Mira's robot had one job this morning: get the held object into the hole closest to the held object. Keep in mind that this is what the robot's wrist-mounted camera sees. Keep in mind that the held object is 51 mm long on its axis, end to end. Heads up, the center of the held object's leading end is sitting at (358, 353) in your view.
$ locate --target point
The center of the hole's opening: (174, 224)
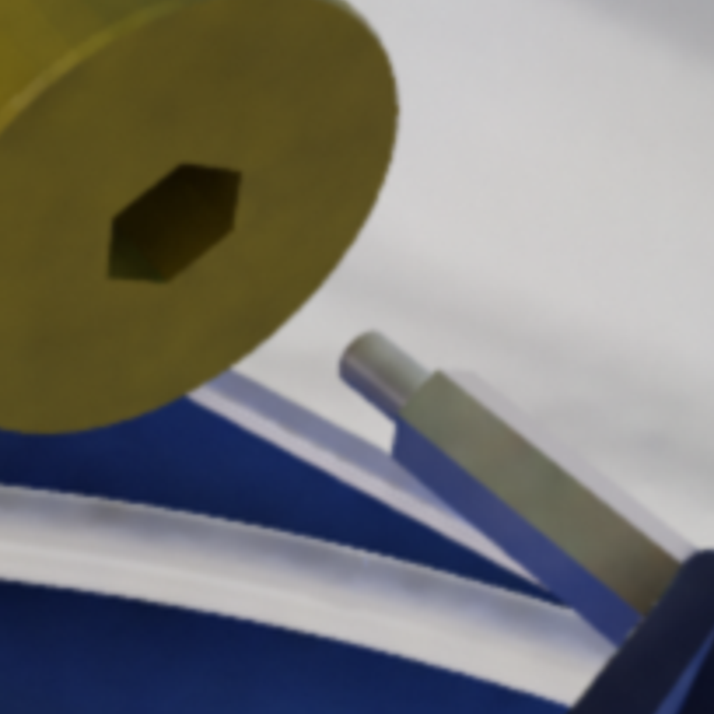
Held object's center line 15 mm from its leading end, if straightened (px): (554, 569)

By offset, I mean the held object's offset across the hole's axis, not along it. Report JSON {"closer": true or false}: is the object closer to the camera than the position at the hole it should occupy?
{"closer": true}

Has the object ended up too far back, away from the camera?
No
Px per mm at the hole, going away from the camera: 11.6
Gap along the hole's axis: 14 mm
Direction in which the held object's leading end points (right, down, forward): [-0.72, -0.52, 0.46]
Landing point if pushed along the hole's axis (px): (195, 174)

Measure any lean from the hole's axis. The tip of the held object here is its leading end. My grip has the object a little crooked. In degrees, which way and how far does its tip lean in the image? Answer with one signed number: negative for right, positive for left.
7°

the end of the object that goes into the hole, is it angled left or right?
left
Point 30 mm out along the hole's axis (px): (533, 630)
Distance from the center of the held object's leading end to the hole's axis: 3 mm
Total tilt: 7°
